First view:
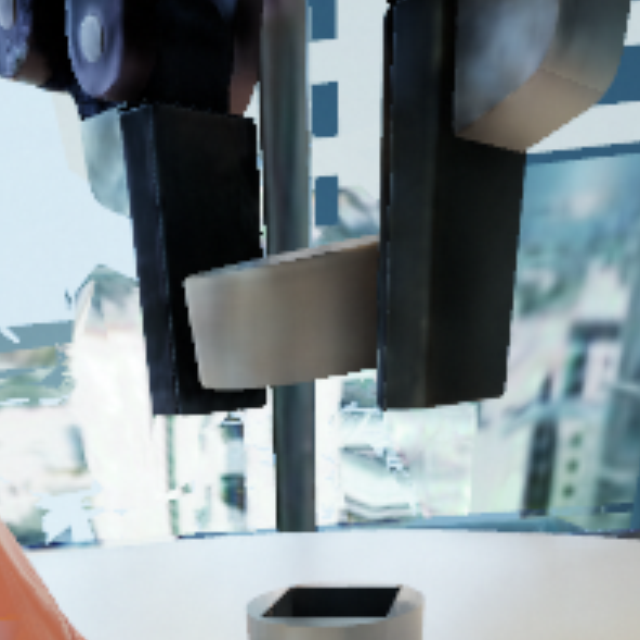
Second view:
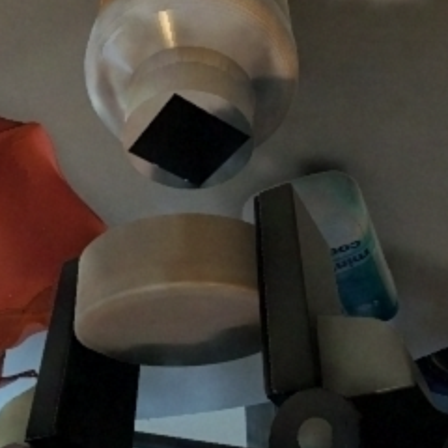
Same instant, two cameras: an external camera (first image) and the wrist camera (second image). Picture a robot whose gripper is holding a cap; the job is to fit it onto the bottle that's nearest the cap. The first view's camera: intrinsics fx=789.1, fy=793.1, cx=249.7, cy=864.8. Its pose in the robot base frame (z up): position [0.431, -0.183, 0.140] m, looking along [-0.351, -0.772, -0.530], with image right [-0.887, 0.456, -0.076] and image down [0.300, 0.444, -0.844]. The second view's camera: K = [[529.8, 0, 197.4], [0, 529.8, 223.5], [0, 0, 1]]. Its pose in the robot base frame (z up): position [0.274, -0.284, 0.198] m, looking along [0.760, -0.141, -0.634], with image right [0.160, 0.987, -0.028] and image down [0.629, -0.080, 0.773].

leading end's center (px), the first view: (330, 357)
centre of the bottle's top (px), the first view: (333, 601)
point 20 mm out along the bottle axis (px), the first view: (331, 472)
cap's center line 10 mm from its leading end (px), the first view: (323, 274)
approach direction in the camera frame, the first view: [0.08, 0.84, 0.53]
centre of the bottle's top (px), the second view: (188, 144)
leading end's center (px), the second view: (183, 270)
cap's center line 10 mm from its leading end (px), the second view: (185, 318)
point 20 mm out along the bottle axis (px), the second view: (184, 208)
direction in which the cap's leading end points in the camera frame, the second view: [-0.05, -0.84, 0.54]
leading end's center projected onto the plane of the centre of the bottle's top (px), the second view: (190, 144)
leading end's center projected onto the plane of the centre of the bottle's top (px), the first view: (334, 601)

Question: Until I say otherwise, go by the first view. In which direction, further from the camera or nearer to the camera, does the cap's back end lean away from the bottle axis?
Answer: nearer

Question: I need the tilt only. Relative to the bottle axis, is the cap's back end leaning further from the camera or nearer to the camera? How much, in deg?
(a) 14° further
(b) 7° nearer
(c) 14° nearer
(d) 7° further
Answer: b

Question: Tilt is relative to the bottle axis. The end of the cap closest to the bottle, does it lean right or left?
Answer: It leans right.

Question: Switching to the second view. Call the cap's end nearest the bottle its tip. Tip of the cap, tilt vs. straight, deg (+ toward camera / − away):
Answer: 7°

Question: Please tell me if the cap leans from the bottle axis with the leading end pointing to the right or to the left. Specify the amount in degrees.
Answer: left, 5°

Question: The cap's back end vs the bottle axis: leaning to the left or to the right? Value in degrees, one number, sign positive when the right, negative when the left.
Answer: 5
